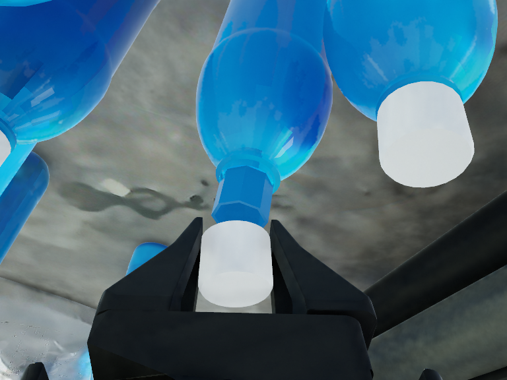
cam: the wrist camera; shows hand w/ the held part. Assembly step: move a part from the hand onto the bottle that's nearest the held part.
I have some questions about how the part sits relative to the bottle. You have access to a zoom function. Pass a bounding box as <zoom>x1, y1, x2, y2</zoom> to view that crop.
<zoom>200, 160, 340, 300</zoom>
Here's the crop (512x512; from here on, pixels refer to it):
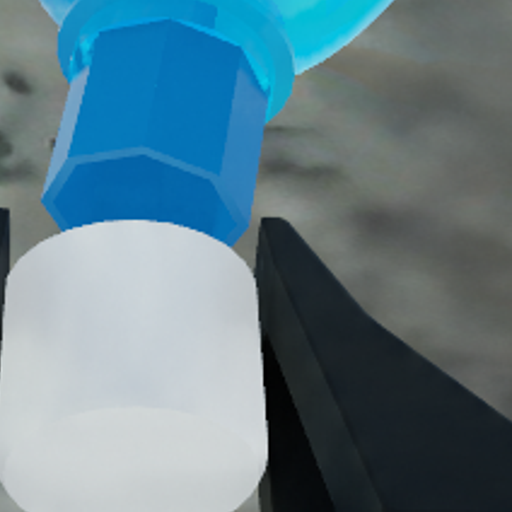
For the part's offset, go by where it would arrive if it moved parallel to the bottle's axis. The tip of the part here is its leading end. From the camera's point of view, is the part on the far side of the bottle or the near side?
The far side
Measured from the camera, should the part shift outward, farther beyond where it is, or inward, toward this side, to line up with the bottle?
Inward
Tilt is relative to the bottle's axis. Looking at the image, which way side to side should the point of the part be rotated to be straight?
Right
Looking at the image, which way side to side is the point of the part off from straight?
Left
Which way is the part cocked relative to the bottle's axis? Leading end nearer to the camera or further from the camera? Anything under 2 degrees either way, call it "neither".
further
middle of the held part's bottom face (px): (130, 300)
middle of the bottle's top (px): (144, 213)
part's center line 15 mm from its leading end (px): (131, 406)
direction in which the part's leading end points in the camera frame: [-0.03, -0.73, 0.68]
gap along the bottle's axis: 8 mm
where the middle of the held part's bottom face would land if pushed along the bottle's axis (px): (141, 245)
